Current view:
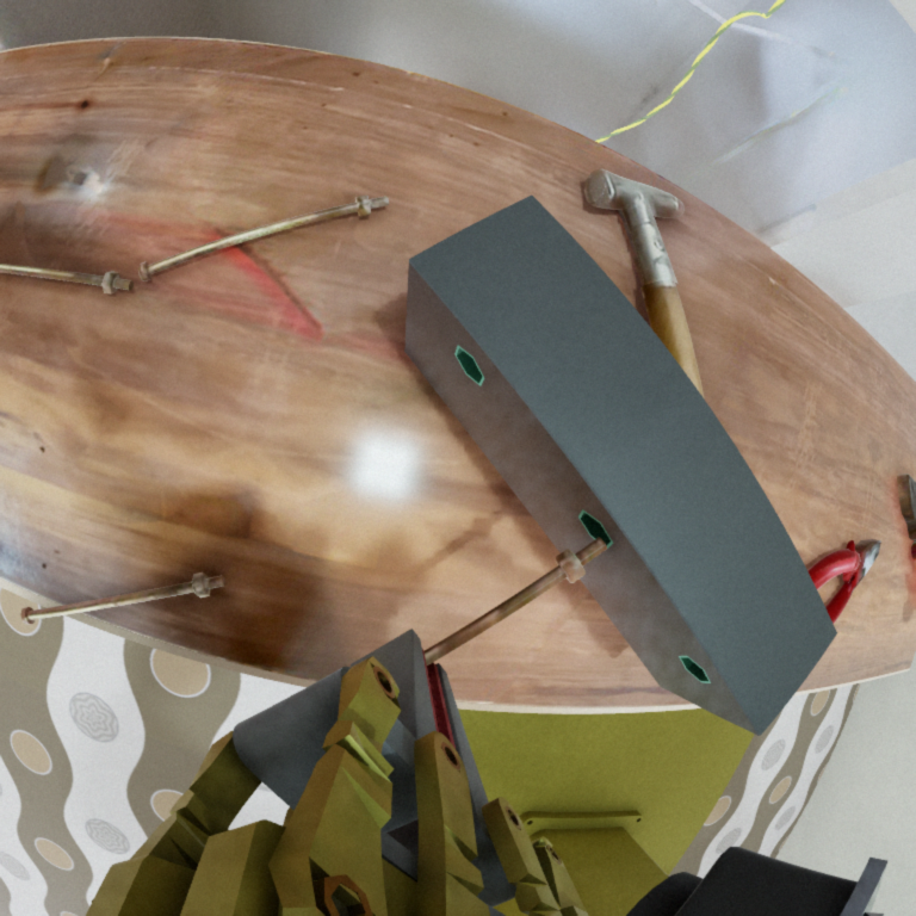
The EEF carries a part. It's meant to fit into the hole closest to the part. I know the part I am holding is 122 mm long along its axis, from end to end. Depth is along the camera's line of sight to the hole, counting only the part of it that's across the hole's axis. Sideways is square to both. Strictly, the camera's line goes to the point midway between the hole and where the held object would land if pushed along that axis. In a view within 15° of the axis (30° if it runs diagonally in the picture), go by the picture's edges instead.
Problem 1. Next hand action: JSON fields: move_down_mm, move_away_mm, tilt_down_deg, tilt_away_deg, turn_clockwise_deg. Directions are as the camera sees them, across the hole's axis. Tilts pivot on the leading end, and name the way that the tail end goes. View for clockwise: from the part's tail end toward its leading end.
{"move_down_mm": -4.7, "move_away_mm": 2.3, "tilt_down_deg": 6, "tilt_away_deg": -6, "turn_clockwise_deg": 0}
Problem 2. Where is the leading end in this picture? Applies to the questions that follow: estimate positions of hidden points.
(602, 543)
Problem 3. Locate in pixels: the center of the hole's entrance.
(595, 529)
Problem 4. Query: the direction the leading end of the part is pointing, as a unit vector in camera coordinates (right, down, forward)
[0.84, -0.54, 0.07]
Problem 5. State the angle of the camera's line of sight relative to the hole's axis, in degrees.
71
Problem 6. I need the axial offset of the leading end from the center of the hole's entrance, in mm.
1.8
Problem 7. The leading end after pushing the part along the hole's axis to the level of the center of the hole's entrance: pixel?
(607, 539)
